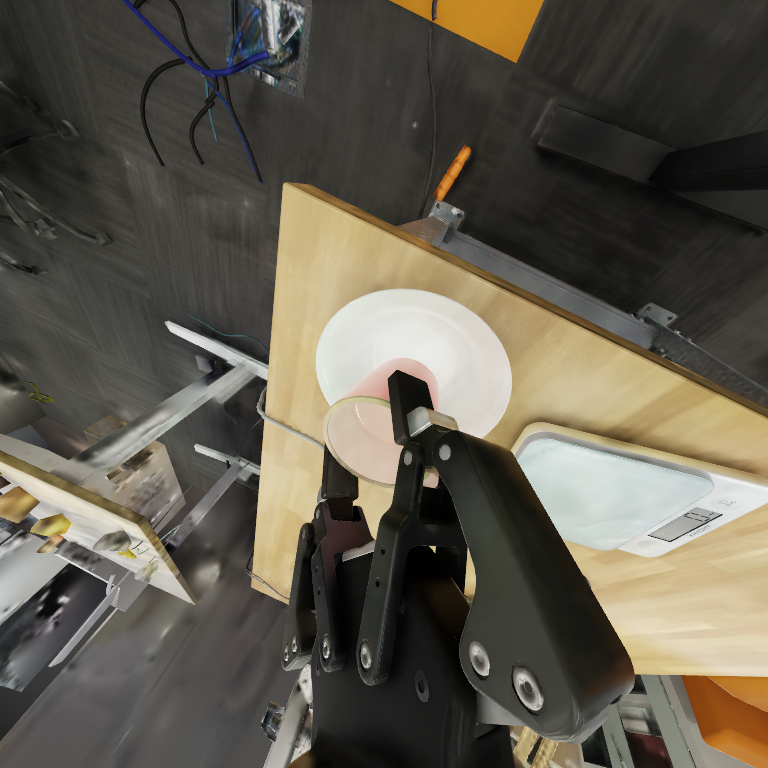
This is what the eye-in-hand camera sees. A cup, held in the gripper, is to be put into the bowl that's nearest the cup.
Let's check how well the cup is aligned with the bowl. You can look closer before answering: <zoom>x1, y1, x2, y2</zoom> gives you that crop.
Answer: <zoom>180, 160, 610, 590</zoom>
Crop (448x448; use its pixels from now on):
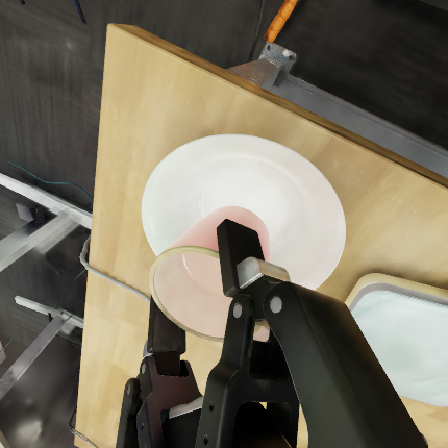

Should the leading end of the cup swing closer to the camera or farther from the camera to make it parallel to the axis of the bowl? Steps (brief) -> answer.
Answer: Leading end at (235, 236)
50 mm back along its center line: (213, 279)
If it were straight, that would be at (218, 285)
The difference has a component of 3.0 px closer to the camera
At about 1.16 px/mm, that's 3.0 / 1.16 = 2.6 mm
Its back end leans asin(2.6 / 50) = 3° that way, so its leading end points farther from the camera
Final answer: closer

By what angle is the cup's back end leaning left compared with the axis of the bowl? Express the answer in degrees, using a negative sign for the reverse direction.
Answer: 5

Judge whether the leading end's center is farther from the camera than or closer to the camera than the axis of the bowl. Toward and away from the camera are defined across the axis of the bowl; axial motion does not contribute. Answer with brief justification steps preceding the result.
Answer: Leading end at (235, 236), bowl at (233, 238)
Gap along the axis ≈ 10.8 mm
Pushed straight in, it lands at (238, 227)
Its miss has a component of 11.7 px closer to the camera
Scale that way ≈ 1.03 px/mm
Offset = 11.7 / 1.03 = 11.4 mm
Final answer: closer

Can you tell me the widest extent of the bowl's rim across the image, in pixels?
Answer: 201 px

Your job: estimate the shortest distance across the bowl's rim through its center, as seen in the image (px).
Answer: 161 px

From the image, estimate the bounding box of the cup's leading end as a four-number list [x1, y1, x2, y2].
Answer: [204, 205, 270, 263]

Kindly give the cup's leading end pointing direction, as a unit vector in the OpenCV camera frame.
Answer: [0.33, -0.50, 0.80]

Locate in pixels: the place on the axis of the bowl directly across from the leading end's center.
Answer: (230, 246)

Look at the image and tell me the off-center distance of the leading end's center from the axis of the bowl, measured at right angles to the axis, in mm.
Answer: 11.3 mm
